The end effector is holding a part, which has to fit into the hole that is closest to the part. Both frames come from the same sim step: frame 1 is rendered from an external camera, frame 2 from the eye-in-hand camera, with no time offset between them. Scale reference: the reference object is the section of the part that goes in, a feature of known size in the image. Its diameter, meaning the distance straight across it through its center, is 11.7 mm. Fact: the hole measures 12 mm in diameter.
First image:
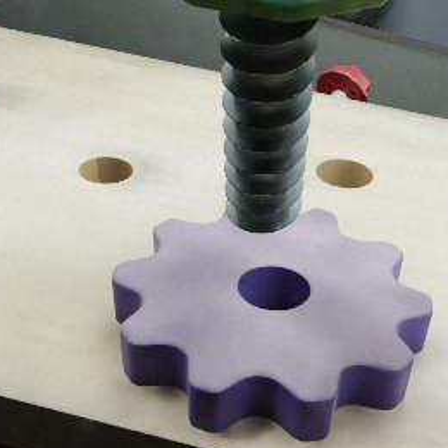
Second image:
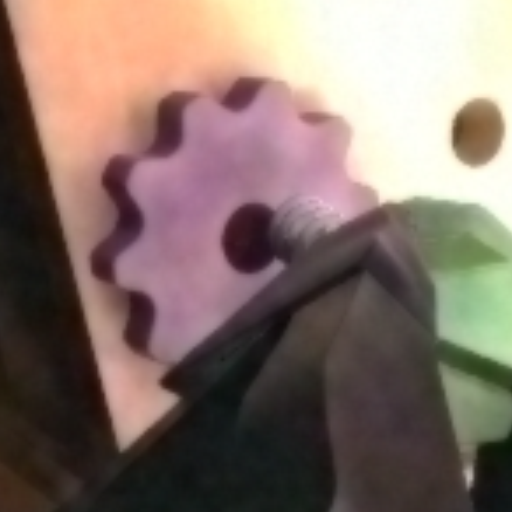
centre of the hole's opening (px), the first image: (274, 287)
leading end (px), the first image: (259, 212)
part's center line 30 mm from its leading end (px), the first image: (264, 42)
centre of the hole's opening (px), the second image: (252, 238)
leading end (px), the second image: (298, 225)
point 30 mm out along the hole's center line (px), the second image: (363, 266)
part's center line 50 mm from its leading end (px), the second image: (426, 333)
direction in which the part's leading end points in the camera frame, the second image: [-0.20, -0.34, 0.92]
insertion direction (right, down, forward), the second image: [-0.46, -0.19, 0.87]
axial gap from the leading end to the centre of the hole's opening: 12.3 mm
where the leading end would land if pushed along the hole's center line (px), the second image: (256, 215)
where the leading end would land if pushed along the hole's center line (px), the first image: (255, 277)

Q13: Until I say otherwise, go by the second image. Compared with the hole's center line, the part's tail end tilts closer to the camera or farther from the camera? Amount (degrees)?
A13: closer, 13 degrees

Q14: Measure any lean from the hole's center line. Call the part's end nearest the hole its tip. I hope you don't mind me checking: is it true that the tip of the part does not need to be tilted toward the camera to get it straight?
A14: No

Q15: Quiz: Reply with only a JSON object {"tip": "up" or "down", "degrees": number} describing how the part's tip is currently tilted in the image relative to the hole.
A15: {"tip": "up", "degrees": 11}

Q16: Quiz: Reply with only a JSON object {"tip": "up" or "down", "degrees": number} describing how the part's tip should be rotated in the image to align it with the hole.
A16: {"tip": "down", "degrees": 11}

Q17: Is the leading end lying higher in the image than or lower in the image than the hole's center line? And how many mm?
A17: higher, 3.9 mm

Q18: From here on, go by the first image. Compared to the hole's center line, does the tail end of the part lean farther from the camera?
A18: no

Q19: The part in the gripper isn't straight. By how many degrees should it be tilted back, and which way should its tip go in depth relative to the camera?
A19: 17°, tip toward the camera
